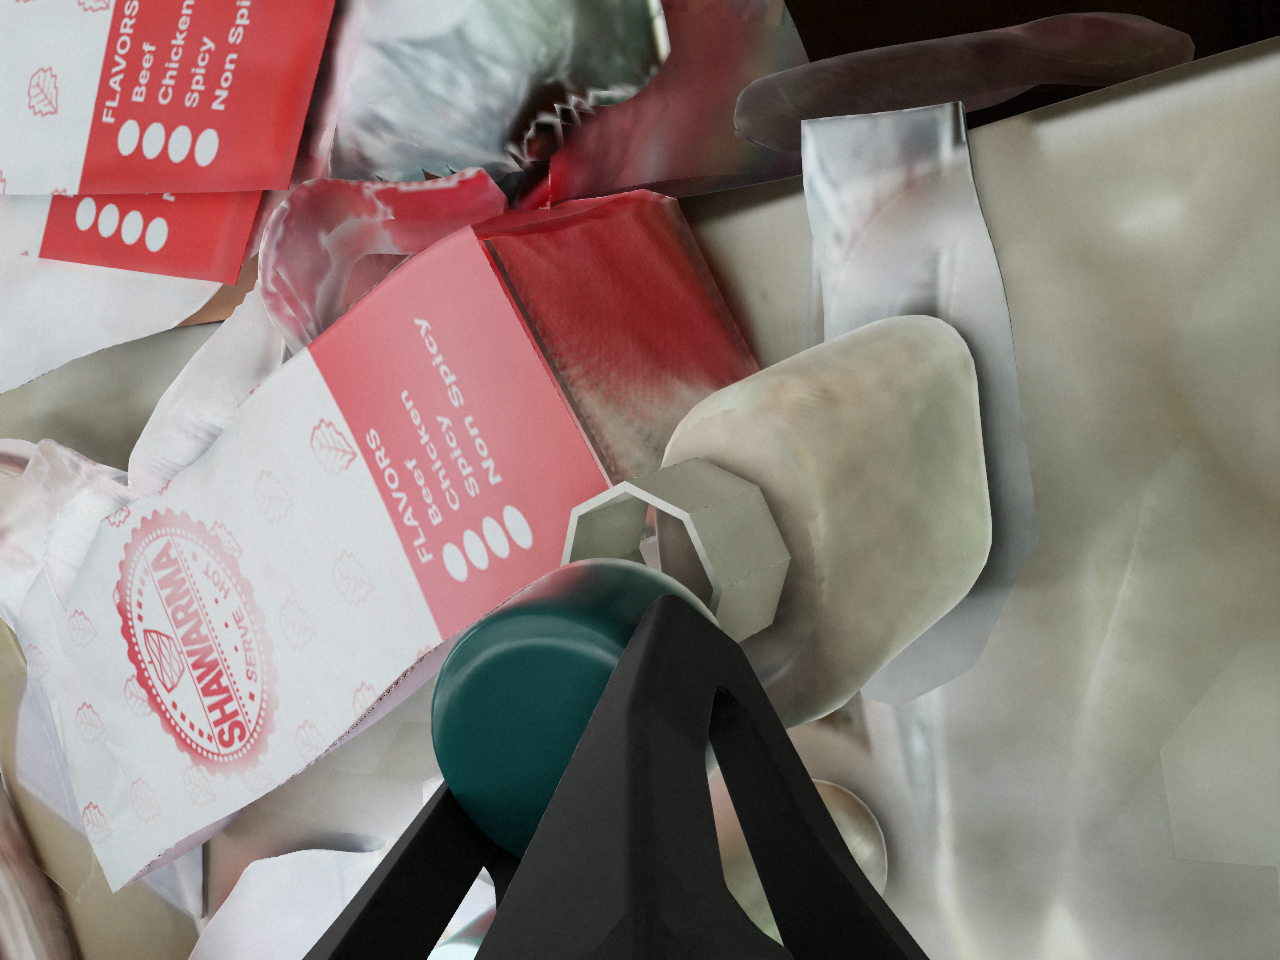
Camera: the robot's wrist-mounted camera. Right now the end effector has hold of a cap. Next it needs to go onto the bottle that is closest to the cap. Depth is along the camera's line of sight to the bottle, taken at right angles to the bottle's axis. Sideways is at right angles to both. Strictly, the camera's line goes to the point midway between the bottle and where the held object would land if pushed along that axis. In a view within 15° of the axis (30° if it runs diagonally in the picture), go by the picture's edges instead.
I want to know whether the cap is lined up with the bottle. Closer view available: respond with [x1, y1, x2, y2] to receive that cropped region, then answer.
[260, 280, 850, 870]
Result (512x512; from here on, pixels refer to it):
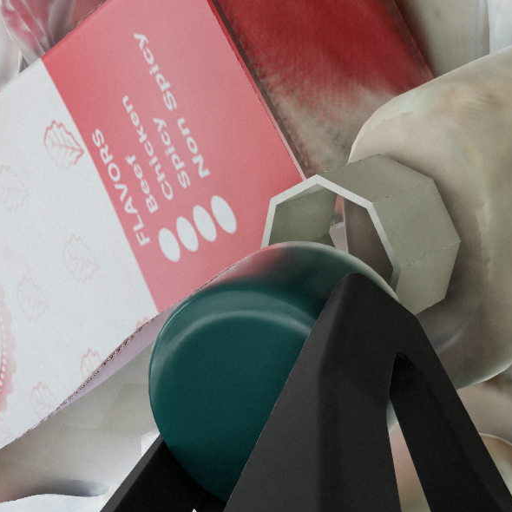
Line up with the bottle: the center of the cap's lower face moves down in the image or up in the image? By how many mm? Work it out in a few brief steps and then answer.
Leading end at [309, 348], bottle at [326, 263]
Gap along the axis ≈ 11.1 mm
Pushed straight on, it lands at [351, 327]
Its miss has a component of 68.8 px down in the image
Scale that way ≈ 6.02 px/mm
Offset = 68.8 / 6.02 = 11.4 mm
So: up, 11.4 mm
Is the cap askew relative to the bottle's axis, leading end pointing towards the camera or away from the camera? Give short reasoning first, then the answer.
Leading end at [309, 348]
20 mm back along its center line: [259, 400]
If it were straight, that would be at [223, 392]
The difference has a component of 24.7 px towards the camera
At about 4.67 px/mm, that's 24.7 / 4.67 = 5.3 mm
Its rear end leans asin(5.3 / 20) = 15° that way, so its leading end points away from the camera
So: away
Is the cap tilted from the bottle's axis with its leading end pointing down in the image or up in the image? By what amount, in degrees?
up, 9°
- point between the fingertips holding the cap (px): [295, 362]
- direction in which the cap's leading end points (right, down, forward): [0.34, -0.22, 0.91]
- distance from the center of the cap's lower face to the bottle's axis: 11.5 mm
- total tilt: 18°
